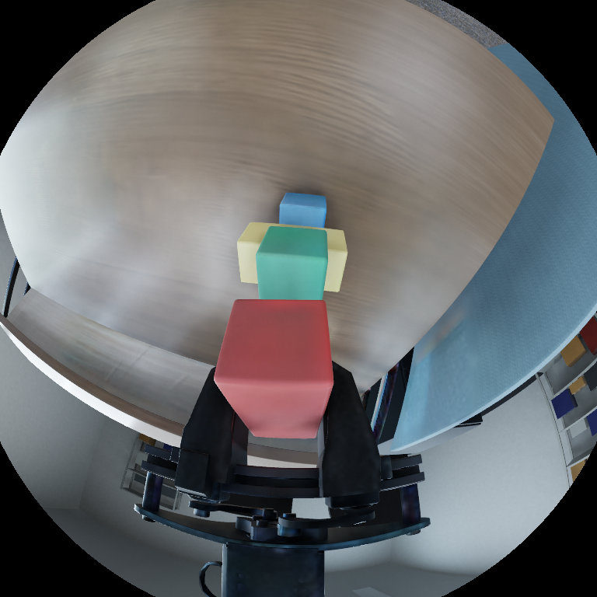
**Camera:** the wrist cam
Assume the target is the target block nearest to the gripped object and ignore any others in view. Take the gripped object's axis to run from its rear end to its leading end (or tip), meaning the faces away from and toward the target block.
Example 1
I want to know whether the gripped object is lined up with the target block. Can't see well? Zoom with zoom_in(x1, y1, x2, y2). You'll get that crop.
zoom_in(170, 210, 470, 510)
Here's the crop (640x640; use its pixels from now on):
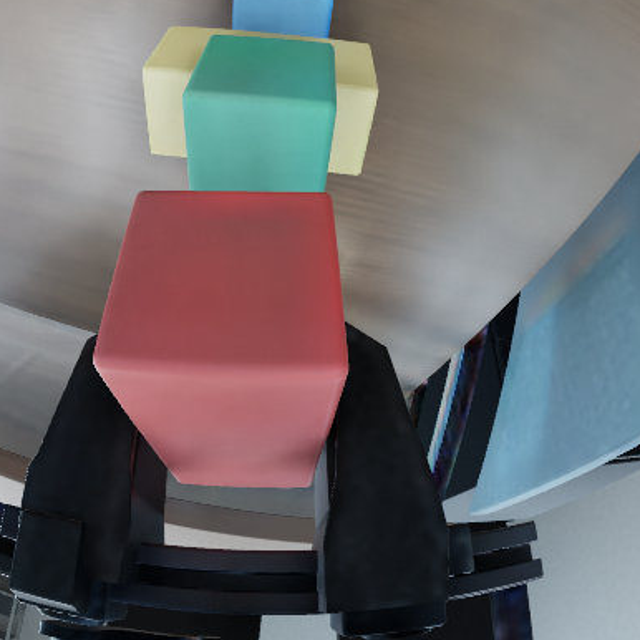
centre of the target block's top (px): (254, 215)
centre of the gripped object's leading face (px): (242, 303)
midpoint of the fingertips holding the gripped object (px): (239, 370)
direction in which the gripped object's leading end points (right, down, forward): [0.01, -0.68, 0.73]
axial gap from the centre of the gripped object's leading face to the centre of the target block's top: 24.4 mm
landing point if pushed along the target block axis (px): (256, 215)

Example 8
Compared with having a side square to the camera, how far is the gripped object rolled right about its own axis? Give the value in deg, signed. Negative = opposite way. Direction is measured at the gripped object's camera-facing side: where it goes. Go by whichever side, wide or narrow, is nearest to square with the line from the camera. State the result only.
-5

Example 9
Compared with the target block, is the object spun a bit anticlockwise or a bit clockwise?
anticlockwise

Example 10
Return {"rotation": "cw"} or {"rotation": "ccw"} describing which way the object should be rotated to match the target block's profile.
{"rotation": "cw"}

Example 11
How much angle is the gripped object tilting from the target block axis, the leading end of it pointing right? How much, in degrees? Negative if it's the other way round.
-5

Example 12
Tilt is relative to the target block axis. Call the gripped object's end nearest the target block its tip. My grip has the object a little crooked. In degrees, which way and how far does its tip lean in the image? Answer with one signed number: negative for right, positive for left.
5°

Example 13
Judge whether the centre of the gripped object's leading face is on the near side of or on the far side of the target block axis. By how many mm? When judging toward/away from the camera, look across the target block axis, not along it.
0.1 mm to the near side
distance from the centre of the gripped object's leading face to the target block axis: 0.4 mm
